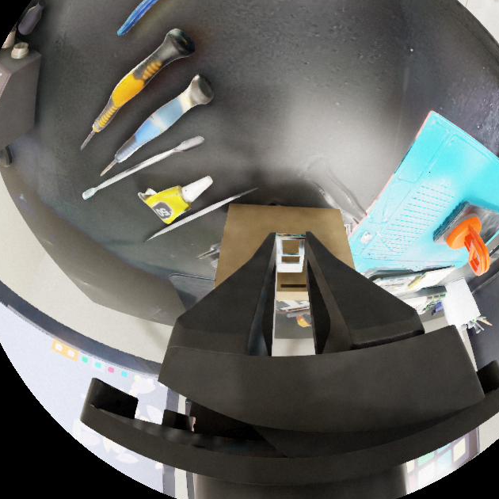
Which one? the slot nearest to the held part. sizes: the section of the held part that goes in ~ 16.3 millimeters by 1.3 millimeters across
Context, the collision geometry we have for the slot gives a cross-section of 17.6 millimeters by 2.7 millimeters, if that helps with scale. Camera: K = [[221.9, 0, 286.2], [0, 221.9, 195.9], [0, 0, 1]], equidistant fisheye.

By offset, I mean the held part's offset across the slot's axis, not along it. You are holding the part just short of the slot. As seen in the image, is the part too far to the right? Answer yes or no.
No

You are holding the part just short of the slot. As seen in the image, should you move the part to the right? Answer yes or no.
Yes

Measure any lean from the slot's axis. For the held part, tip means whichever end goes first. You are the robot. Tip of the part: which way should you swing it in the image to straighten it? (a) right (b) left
b

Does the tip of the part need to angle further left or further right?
Further left

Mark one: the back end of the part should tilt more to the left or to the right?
right

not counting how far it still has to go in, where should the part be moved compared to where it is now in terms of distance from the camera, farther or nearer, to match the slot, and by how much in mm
nearer, 3.5 mm
